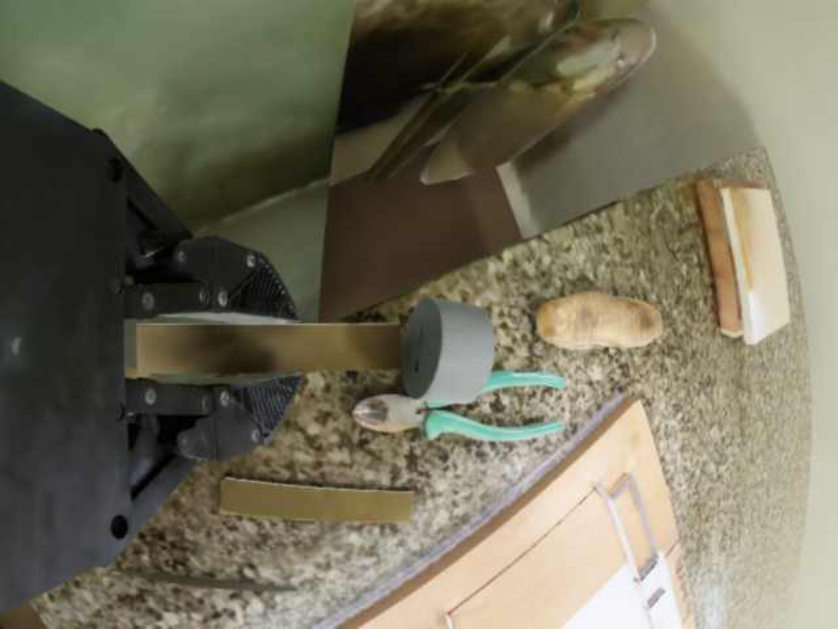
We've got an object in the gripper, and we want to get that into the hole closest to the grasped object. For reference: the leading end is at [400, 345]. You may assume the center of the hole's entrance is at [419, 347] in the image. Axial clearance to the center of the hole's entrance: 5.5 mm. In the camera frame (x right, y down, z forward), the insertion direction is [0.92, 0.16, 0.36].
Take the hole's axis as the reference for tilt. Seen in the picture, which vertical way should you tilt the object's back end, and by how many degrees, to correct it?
Up, 9°
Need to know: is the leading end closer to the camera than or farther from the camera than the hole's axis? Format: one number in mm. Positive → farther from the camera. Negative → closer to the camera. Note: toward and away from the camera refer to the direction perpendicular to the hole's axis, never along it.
13
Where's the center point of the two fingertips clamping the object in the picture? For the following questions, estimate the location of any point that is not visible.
[276, 348]
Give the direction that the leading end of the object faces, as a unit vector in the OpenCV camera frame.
[0.93, 0.00, 0.37]
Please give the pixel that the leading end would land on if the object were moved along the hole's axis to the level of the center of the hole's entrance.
[410, 347]
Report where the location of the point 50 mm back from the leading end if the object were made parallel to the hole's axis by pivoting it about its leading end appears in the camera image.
[306, 331]
